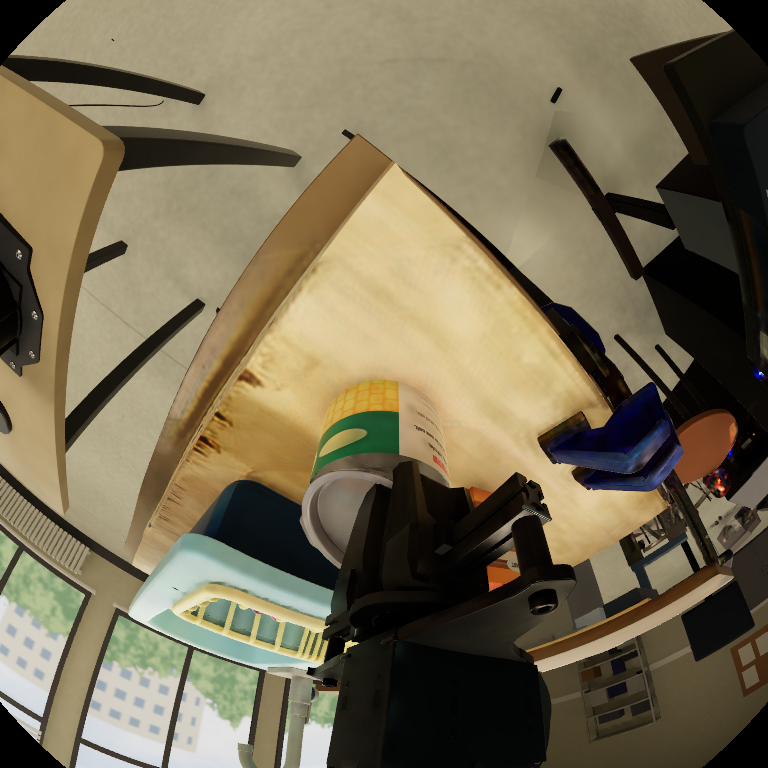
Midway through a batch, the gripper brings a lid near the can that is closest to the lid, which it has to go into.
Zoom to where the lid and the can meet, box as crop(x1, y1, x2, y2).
crop(210, 390, 480, 660)
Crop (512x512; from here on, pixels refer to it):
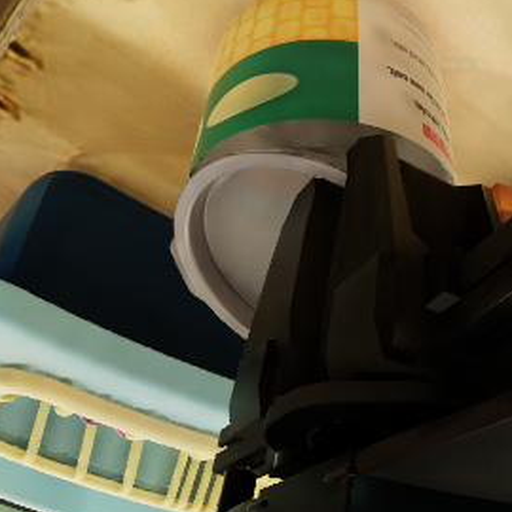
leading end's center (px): (318, 254)
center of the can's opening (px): (322, 207)
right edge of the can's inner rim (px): (452, 210)
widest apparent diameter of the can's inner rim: 260 px
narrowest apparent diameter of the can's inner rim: 156 px
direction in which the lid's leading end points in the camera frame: [0.35, -0.30, 0.89]
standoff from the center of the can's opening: 12.9 mm
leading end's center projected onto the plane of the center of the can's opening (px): (319, 210)
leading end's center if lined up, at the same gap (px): (320, 252)
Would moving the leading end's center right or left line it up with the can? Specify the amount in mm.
0.5 mm right
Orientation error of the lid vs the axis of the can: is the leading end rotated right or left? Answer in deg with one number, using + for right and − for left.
19
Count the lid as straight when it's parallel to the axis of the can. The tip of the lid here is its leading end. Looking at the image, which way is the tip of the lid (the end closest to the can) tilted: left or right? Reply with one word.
right
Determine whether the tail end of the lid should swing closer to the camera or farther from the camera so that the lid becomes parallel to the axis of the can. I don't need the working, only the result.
farther
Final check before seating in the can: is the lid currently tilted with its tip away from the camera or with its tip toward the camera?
It is tilted with its tip 15° away from the camera.
